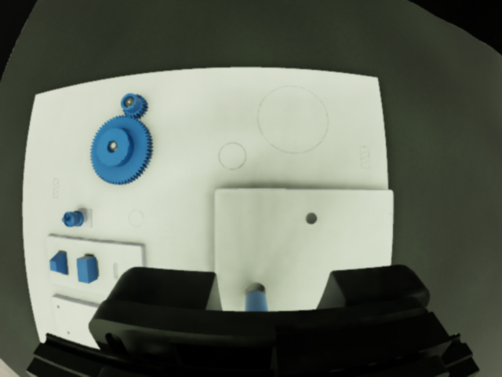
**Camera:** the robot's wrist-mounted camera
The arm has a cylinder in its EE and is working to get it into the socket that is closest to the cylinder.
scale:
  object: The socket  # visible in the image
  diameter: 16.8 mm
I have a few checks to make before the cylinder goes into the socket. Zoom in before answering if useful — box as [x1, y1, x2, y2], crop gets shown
[210, 240, 310, 340]
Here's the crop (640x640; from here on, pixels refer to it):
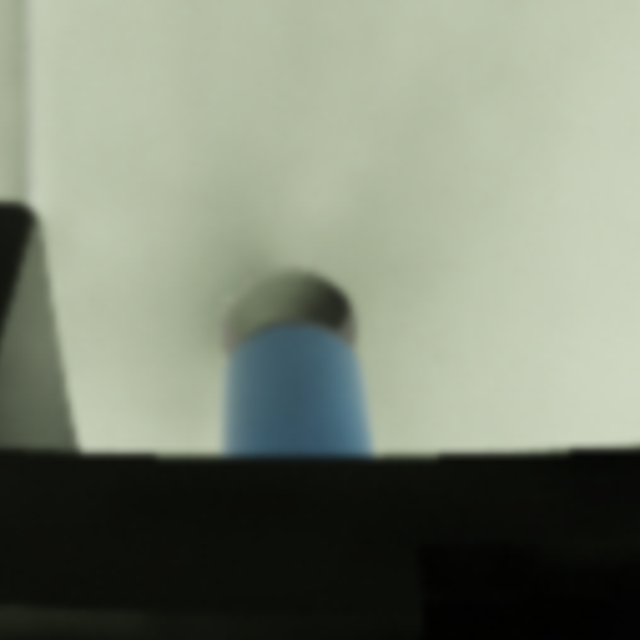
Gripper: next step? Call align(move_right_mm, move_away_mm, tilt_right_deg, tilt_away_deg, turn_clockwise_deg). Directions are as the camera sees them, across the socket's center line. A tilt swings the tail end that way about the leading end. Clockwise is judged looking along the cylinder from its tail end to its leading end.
align(-0.3, 0.2, 0, -7, 0)
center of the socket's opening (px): [288, 332]
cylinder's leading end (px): [293, 378]
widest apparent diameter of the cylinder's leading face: 142 px
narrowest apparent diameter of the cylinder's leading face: 120 px
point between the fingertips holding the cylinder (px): [294, 512]
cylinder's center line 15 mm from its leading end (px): [295, 443]
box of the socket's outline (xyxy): [220, 268, 356, 393]
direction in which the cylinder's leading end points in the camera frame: [0.00, -0.06, 1.00]
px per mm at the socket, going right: 8.1
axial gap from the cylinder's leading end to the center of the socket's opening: 16.6 mm
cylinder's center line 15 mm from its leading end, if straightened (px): [295, 429]
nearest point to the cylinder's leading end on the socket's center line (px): [290, 380]
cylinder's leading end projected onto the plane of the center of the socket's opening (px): [290, 330]
